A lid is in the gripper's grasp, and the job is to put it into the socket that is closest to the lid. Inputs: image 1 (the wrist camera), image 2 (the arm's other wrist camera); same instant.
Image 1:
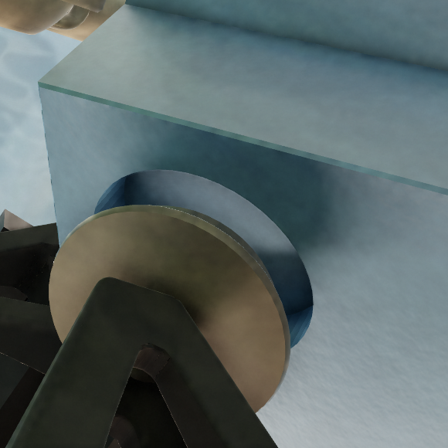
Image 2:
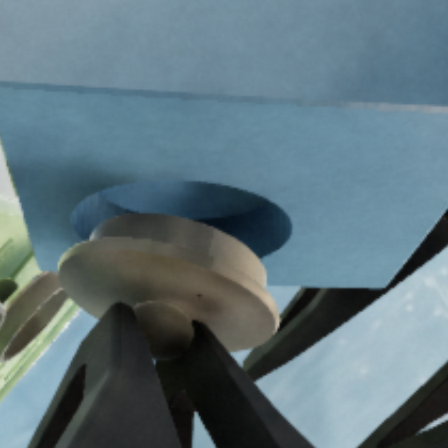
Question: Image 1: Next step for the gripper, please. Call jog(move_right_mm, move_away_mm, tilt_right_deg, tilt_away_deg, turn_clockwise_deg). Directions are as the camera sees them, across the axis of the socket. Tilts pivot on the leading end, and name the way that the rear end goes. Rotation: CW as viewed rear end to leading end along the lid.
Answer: jog(-0.3, 0.4, 0, 13, 0)
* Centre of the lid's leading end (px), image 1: [182, 293]
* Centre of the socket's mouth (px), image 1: [196, 270]
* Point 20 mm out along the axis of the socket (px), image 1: [146, 343]
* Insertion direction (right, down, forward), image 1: [0.50, -0.54, 0.68]
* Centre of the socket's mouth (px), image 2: [181, 230]
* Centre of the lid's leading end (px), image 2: [178, 260]
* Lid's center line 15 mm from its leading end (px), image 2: [158, 326]
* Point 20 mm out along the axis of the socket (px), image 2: [175, 323]
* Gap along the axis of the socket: 7 mm
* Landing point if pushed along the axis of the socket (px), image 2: [180, 229]
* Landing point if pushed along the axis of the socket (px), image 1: [198, 269]

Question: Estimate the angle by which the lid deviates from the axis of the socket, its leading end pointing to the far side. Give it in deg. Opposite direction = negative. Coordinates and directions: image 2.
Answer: 6

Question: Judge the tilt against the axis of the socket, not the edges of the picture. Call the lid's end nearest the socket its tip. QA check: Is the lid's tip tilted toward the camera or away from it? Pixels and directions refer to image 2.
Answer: The tip is tilted 6° away from the camera.

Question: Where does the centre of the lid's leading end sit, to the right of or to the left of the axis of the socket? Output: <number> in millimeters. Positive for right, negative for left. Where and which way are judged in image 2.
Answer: 0

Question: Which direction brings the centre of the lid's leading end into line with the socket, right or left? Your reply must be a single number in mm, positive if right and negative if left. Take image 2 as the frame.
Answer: 0
